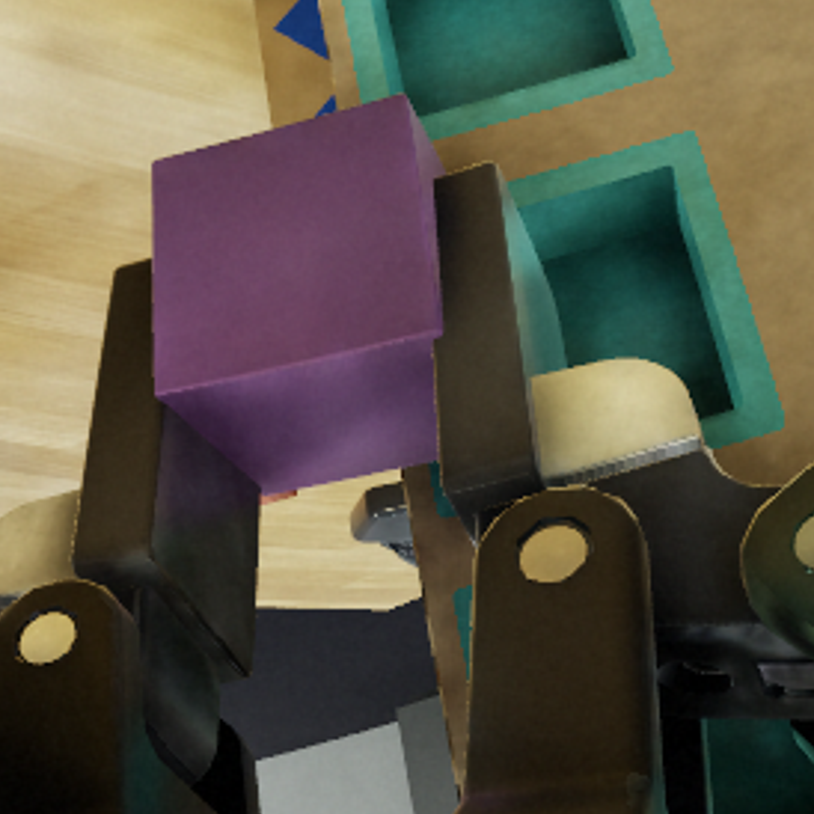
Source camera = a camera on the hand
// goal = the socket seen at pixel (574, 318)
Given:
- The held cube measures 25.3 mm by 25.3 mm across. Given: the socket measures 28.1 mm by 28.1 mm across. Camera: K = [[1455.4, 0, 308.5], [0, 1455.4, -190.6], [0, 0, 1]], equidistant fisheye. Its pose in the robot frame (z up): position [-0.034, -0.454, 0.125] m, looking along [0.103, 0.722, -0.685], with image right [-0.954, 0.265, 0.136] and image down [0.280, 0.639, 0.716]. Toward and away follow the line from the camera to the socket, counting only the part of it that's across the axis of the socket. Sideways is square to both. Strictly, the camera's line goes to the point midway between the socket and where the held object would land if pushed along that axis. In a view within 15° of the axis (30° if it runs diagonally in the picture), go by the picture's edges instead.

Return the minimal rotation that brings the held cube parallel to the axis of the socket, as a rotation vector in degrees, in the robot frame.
[-7, 0, -3]
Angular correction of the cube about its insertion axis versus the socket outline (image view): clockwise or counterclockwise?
counterclockwise
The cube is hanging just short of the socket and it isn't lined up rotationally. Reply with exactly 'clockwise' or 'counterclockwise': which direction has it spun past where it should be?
clockwise
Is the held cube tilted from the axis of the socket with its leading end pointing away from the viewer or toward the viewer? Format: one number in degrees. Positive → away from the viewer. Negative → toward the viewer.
-7
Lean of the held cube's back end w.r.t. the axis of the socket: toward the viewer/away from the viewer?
Away
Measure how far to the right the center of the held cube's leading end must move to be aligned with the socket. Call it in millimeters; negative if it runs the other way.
20
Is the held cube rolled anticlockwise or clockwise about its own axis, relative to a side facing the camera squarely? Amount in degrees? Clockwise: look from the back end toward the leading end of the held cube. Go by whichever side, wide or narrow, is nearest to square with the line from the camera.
Clockwise, 26 degrees
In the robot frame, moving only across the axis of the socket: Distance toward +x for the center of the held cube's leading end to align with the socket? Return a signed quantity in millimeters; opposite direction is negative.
-21
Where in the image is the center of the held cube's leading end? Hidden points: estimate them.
(372, 360)
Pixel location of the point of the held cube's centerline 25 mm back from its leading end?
(285, 243)
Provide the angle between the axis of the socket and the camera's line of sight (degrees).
21 degrees
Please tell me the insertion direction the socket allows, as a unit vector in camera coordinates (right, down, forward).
[0.27, 0.64, 0.72]
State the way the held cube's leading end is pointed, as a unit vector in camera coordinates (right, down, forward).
[0.34, 0.70, 0.63]
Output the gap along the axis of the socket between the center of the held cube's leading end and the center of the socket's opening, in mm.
3 mm
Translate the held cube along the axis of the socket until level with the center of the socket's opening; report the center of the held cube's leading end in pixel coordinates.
(379, 371)
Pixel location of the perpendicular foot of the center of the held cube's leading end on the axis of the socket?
(570, 307)
